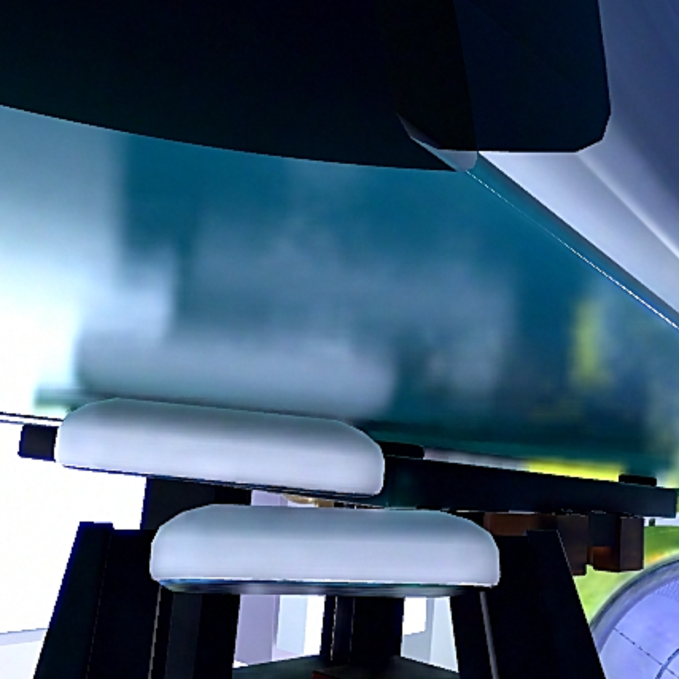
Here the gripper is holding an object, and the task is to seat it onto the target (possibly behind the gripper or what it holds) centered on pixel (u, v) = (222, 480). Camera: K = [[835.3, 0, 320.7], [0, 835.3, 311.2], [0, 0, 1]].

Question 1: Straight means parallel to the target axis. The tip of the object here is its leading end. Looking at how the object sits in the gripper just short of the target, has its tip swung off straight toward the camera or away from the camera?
Its tip has swung 11° away from the camera.
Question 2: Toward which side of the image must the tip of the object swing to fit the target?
Right
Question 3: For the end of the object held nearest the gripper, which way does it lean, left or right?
right
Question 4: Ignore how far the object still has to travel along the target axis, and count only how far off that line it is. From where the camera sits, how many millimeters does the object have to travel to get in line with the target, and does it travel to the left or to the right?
15.6 mm, to the left
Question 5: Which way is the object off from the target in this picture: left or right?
right
